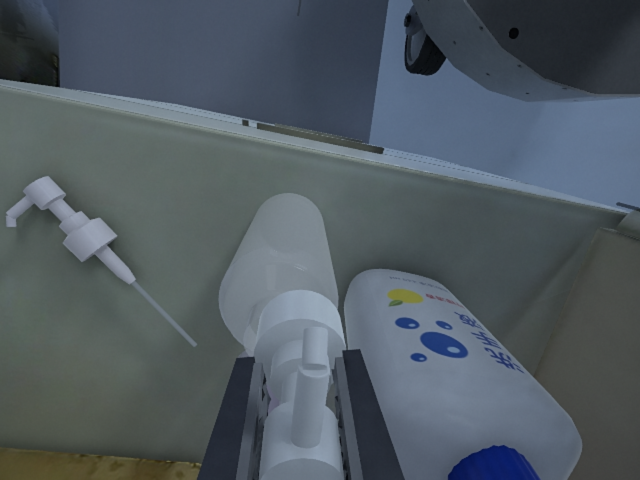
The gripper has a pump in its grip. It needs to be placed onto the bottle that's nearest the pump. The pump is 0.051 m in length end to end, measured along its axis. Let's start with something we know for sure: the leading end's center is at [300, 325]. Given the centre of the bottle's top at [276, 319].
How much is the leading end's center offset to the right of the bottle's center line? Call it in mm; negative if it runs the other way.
7.7

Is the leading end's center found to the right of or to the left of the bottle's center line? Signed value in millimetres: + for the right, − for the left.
7.7

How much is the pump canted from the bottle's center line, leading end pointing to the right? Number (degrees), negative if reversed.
-1

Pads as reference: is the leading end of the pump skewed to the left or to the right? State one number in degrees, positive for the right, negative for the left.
-1

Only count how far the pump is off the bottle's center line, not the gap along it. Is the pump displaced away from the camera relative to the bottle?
No

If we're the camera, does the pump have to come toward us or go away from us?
away from us

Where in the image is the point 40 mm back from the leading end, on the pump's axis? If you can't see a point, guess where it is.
[302, 433]

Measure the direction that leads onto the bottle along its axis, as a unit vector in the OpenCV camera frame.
[-0.04, -0.31, 0.95]

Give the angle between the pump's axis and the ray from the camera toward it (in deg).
32 deg

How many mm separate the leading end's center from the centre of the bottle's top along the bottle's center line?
14.7 mm

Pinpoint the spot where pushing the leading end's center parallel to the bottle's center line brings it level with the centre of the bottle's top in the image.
[300, 302]
